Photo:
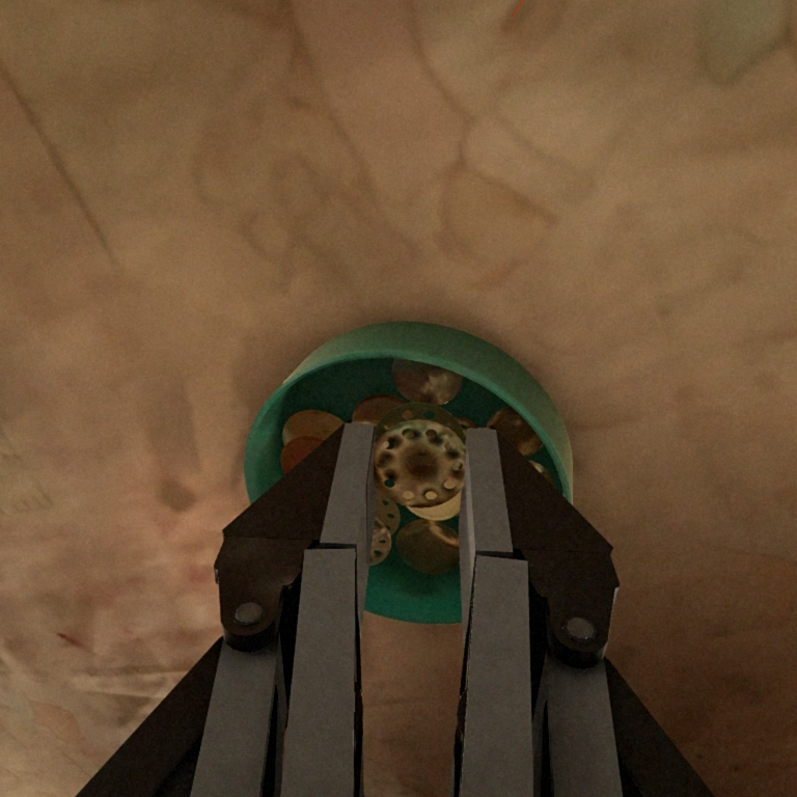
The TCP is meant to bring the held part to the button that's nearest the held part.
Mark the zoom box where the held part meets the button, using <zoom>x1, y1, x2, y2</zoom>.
<zoom>320, 320, 520, 520</zoom>
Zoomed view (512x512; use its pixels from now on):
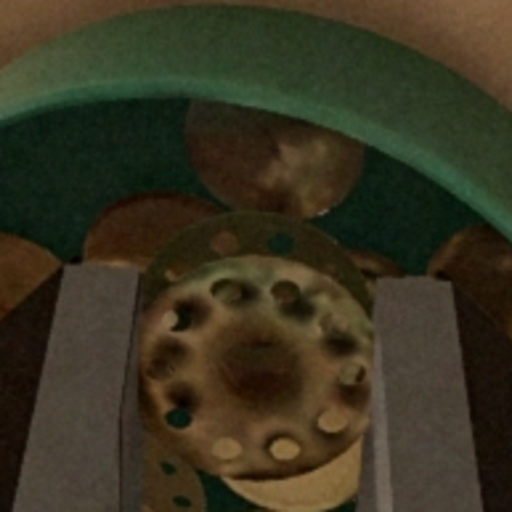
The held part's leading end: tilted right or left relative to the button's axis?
left
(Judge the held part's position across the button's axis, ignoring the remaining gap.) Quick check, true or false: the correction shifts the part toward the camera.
True
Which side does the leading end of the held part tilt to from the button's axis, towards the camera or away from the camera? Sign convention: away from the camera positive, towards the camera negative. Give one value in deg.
12
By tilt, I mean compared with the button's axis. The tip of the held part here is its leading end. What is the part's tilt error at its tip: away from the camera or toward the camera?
The tip is off by 12° away from the camera.
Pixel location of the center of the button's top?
x=270, y=147
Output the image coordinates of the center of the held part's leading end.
x=253, y=317
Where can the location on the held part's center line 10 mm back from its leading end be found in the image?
x=251, y=370
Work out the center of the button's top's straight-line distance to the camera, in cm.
17.0 cm
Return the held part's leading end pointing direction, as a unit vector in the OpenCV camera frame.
[0.04, -0.37, 0.93]
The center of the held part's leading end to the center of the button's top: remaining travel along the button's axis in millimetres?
23 mm
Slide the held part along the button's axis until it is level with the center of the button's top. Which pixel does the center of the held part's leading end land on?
x=303, y=185
